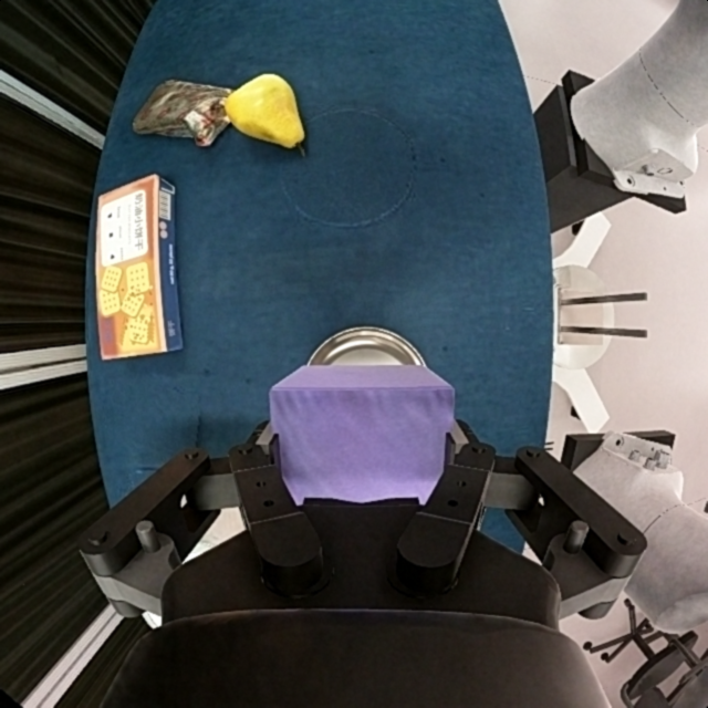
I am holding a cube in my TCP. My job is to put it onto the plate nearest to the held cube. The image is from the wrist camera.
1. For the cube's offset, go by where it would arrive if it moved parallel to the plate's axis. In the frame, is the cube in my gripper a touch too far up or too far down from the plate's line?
up

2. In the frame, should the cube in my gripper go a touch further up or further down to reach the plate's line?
down

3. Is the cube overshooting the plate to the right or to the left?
left

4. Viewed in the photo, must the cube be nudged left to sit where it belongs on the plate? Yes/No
No
